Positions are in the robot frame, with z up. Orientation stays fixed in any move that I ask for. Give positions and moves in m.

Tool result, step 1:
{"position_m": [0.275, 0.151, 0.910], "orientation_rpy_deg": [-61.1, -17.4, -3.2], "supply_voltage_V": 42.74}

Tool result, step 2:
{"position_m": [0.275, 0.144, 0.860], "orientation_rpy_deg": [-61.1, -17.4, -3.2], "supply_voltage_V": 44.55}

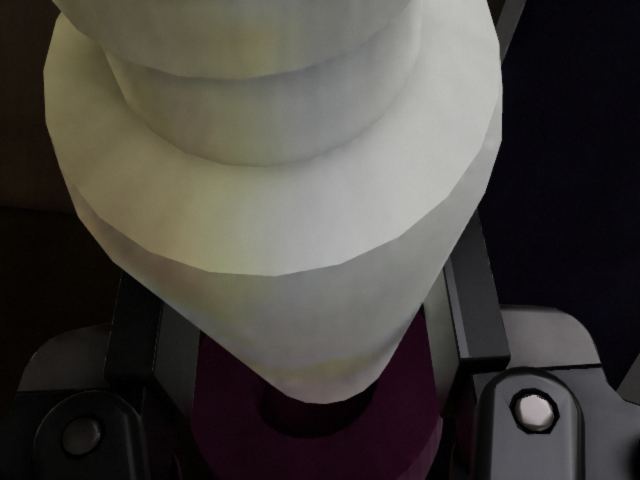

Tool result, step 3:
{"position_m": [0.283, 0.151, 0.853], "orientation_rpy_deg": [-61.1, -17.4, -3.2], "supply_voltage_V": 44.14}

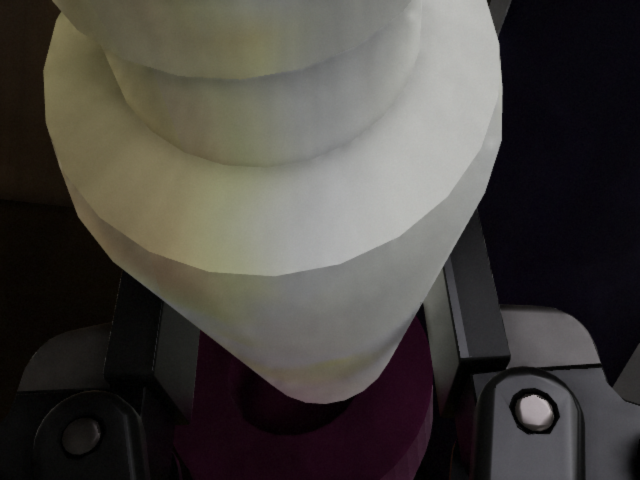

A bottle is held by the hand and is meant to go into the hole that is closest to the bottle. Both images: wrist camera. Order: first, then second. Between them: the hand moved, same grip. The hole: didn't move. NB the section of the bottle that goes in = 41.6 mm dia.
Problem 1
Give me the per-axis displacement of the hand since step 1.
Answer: [0.008, 0.000, -0.057]
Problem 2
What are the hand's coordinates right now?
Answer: [0.283, 0.151, 0.853]
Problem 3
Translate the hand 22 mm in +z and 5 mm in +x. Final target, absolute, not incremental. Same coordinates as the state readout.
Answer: [0.288, 0.151, 0.875]
